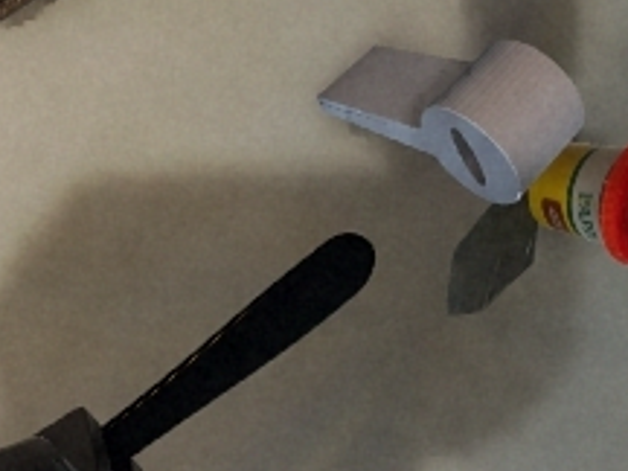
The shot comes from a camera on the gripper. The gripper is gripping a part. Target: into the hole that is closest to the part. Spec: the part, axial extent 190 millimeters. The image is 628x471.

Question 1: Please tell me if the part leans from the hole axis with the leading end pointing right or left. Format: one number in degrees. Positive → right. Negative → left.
4
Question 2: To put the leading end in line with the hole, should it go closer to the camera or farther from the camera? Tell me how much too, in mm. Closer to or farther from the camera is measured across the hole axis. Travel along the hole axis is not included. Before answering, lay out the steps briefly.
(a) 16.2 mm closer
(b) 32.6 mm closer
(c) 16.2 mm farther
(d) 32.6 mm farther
Leading end at (370, 244), hole at (468, 157)
Gap along the axis ≈ 42.9 mm
Pushed straight in, it lands at (480, 135)
Its miss has a component of 24.1 px closer to the camera
Scale that way ≈ 1.49 px/mm
Offset = 24.1 / 1.49 = 16.2 mm
So: c
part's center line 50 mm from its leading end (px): (213, 369)
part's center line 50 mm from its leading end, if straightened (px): (223, 380)
